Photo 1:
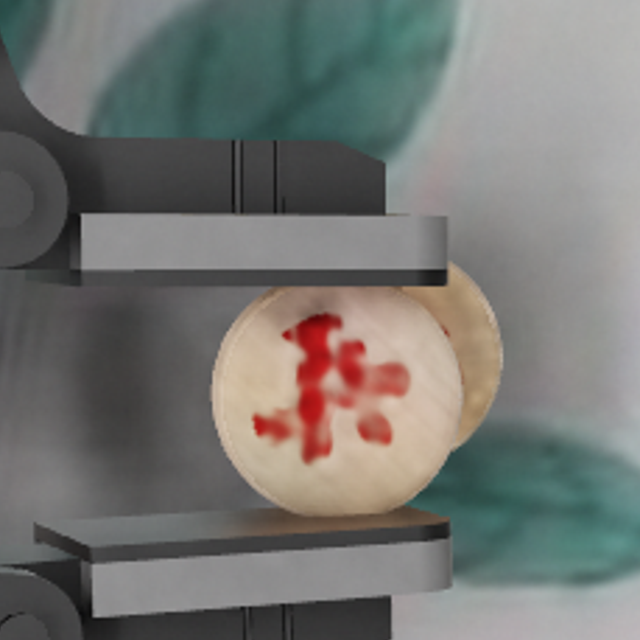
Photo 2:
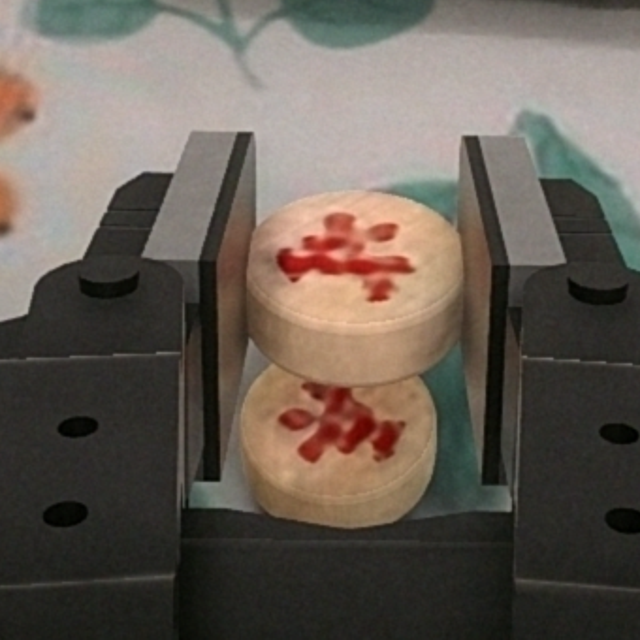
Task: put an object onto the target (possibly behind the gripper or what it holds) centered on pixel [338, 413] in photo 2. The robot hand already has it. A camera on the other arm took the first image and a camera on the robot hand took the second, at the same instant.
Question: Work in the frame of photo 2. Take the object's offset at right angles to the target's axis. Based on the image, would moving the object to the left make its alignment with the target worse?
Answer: No

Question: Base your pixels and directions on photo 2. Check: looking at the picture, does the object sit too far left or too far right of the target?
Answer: Too far right

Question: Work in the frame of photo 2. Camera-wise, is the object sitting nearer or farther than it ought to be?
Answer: nearer

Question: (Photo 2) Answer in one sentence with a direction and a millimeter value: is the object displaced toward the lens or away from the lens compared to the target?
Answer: It is displaced 5.6 mm toward the lens.

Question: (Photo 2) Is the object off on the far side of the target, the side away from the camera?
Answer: No

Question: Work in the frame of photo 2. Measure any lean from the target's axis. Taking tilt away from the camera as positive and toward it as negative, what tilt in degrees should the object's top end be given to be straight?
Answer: -9°

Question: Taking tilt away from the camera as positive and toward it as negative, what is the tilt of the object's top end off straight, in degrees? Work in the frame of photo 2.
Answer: +9°

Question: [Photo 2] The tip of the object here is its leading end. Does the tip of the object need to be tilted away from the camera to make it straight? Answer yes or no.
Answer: yes
